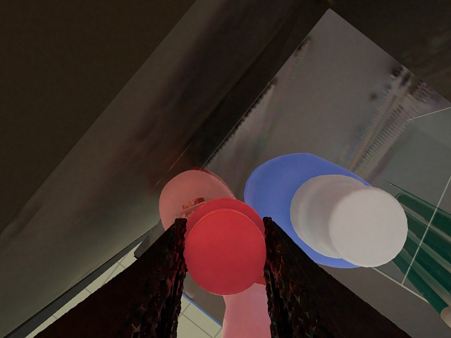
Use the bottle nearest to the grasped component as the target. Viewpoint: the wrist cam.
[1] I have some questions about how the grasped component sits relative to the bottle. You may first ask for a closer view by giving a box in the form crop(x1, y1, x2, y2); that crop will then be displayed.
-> crop(110, 120, 320, 330)
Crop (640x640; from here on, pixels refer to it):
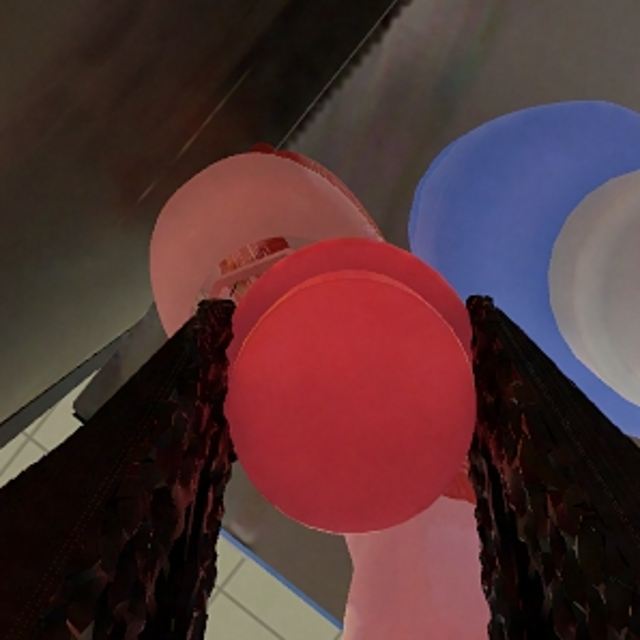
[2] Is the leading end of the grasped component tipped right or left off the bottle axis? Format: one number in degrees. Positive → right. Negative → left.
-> 1
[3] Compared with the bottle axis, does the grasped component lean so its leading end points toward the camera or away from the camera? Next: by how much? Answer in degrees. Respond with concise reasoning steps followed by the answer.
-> Leading end at (350, 359)
20 mm back along its center line: (351, 390)
If it were straight, that would be at (352, 405)
The difference has a component of 14.8 px toward the camera
At about 8.38 px/mm, that's 14.8 / 8.38 = 1.8 mm
Its rear end leans asin(1.8 / 20) = 5° that way, so its leading end points away from the camera
Final answer: Away, 5°
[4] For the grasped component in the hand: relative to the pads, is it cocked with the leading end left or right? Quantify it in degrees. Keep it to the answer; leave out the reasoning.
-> 0°
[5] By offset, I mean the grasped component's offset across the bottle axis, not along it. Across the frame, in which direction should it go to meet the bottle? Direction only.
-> left
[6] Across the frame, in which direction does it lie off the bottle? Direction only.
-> right
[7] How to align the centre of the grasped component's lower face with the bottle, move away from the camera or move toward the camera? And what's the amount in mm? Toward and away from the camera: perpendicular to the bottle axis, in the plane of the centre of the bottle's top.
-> Away, 1.6 mm
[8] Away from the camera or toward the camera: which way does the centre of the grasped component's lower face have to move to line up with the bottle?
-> Away
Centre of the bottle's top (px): (283, 351)
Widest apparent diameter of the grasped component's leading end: 249 px
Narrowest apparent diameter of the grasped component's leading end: 241 px
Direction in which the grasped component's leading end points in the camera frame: [-0.01, 0.12, 0.99]
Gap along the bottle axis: 4.8 mm
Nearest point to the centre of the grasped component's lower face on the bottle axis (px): (280, 360)
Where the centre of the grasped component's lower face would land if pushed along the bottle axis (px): (350, 350)
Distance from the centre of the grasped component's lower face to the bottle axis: 10.5 mm
